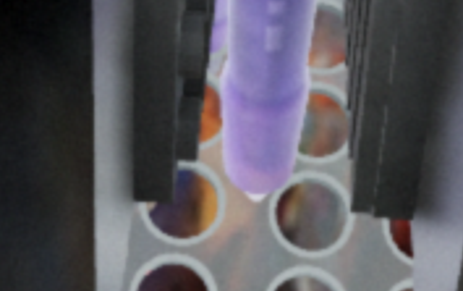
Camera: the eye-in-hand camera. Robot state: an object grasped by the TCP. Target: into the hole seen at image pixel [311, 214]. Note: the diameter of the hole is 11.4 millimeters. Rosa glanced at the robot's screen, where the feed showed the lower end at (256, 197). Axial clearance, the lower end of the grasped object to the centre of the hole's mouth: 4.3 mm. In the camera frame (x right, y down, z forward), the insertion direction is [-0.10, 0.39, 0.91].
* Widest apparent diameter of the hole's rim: 74 px
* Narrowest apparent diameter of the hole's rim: 71 px
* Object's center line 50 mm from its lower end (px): (267, 60)
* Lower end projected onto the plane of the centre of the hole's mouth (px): (253, 202)
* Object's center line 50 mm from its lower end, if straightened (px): (299, 109)
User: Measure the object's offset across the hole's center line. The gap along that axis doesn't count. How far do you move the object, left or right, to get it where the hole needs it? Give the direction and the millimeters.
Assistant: 9.3 mm right
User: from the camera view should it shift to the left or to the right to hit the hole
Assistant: to the right
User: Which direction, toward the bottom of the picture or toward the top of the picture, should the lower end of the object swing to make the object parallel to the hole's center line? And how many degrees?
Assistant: Up, 7°
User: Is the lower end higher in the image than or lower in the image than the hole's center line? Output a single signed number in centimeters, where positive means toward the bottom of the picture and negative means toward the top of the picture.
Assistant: -0.16
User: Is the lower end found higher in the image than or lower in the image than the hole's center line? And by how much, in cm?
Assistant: Higher, 0.16 cm
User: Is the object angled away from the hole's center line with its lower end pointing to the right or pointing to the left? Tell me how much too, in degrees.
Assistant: Right, 4°
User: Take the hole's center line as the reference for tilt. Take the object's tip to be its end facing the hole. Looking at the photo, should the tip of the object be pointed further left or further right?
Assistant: It should be pointed further left.
